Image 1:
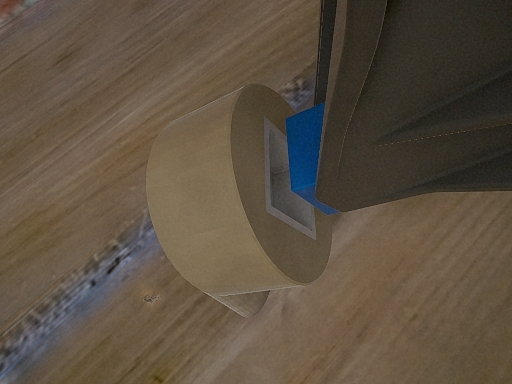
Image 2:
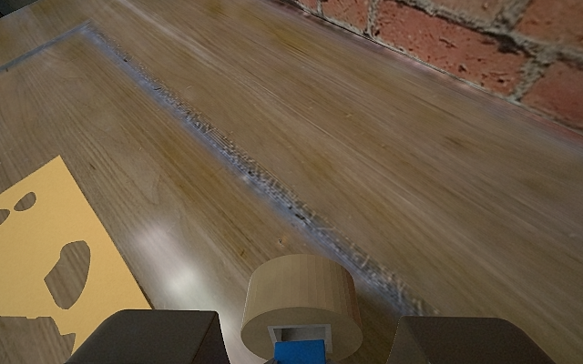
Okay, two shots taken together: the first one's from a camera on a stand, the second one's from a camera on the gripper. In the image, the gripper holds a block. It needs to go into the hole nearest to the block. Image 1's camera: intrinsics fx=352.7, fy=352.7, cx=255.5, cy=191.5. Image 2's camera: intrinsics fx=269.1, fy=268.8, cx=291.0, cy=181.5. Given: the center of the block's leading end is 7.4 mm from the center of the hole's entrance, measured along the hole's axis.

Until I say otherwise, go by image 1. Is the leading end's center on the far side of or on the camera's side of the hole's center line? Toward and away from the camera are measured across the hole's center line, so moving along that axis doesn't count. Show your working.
Image 1: leading end at (306, 168), hole at (291, 180)
Image 2: leading end at (302, 351), hole at (301, 340)
Let g be the gap along the axis, d the offset away from image 1's camera, and s the offset downward in image 1
s ≈ -2.4 mm
In image 1 it looks 5.7 mm out along the axis: 0.91 g + 0.41 d = 5.7
In image 2 it looks 0.3 mm across the axis (right is positive): 0.59 d - 0.81 s = 0.3
Solving: g = 7.5 mm, d = -2.8 mm
Answer: Camera's side
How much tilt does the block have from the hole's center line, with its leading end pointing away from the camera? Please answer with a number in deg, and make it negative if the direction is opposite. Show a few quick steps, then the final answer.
If it were straight, the block would be seen about 69° from end-on
It's seen about 69° from end-on
Its back end leans 69 - 69 = 0°
Answer: 0
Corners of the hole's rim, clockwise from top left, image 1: (268, 126), (307, 162), (312, 231), (270, 205)
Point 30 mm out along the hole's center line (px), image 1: (380, 154)
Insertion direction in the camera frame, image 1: [-0.83, 0.25, 0.50]
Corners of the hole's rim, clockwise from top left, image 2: (272, 328), (325, 326), (327, 351), (280, 352)
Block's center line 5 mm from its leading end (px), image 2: (302, 362)
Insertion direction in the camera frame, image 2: [0.03, -0.57, 0.82]
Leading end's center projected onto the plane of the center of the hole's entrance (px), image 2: (302, 337)
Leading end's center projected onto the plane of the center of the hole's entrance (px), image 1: (286, 175)
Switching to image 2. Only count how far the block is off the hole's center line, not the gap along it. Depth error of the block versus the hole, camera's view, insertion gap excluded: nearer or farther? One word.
nearer
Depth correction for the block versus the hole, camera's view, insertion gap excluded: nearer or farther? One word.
farther
